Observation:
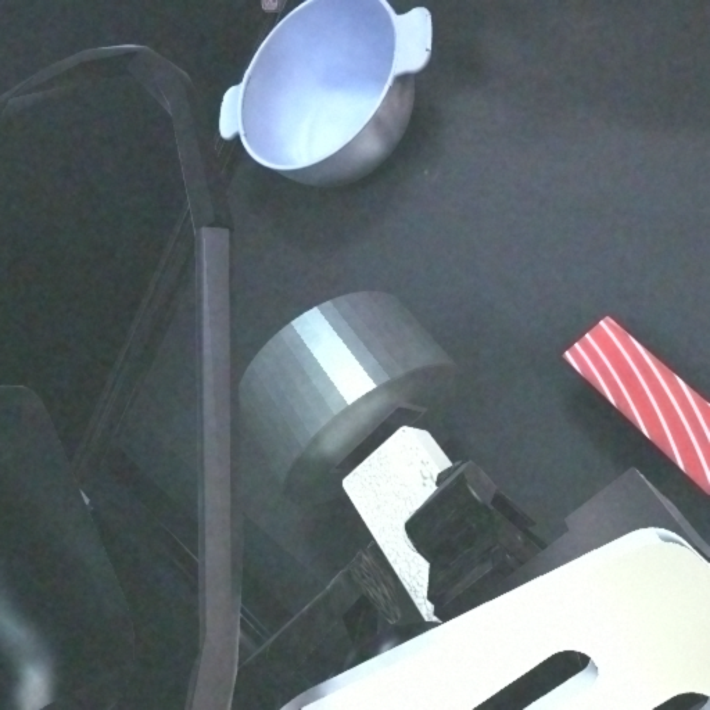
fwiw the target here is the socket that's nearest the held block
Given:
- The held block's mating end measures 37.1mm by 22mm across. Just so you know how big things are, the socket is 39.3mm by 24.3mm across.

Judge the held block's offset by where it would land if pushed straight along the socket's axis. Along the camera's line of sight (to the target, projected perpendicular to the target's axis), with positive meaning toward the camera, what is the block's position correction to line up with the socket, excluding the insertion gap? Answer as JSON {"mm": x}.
{"mm": -5.9}
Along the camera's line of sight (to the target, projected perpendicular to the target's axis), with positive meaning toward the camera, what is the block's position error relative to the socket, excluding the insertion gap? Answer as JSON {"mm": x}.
{"mm": 5.9}
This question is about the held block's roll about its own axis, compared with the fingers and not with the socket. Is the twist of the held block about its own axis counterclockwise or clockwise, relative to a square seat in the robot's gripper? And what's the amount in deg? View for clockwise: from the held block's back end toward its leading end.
4 degrees clockwise
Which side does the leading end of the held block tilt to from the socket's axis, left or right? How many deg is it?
1 degree right
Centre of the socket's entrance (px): [379, 439]
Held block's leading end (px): [383, 454]
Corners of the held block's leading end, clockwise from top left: [339, 481], [403, 423], [425, 428], [365, 481]
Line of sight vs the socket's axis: 70 degrees
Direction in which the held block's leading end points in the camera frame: [-0.52, -0.70, 0.49]
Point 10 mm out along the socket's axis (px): [392, 458]
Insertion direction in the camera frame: [-0.53, -0.70, 0.49]
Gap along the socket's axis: 8.2 mm
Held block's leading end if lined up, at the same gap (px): [390, 455]
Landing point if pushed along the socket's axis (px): [372, 439]
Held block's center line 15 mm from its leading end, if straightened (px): [404, 484]
